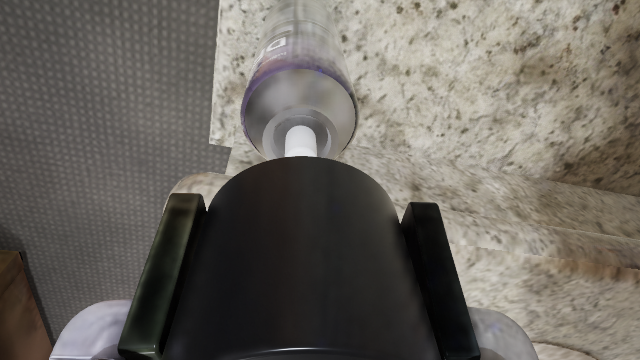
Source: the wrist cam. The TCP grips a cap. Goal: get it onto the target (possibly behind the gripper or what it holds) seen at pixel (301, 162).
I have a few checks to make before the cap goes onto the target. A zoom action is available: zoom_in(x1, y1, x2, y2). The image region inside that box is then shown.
zoom_in(170, 20, 510, 360)
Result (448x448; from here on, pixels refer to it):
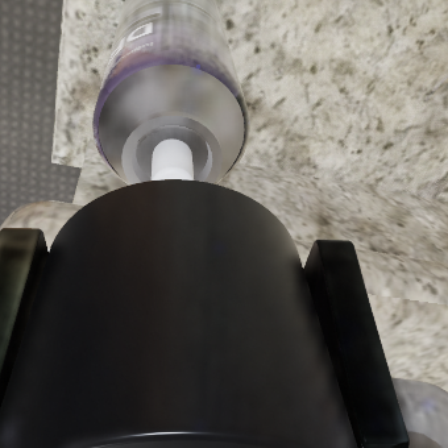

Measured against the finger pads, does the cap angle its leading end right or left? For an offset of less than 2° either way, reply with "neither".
neither

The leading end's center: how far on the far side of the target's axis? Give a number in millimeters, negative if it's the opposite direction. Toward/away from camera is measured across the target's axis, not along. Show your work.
Leading end at (174, 284), target at (172, 187)
Gap along the axis ≈ 40.6 mm
Pushed straight on, it lands at (173, 176)
Its miss has a component of 11.7 px to the near side
Scale that way ≈ 3.06 px/mm
Offset = 11.7 / 3.06 = 3.8 mm
Answer: -3.8

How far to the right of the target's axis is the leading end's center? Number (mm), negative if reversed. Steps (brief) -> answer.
Leading end at (174, 284), target at (172, 187)
Gap along the axis ≈ 40.6 mm
Pushed straight on, it lands at (173, 176)
Its miss has a component of 0.7 px right
Scale that way ≈ 3.67 px/mm
Offset = 0.7 / 3.67 = 0.2 mm
Answer: 0.2
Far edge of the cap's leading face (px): (175, 362)
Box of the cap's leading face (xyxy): [46, 178, 299, 362]
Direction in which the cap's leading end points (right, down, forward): [-0.04, -0.59, 0.81]
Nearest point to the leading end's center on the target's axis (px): (174, 297)
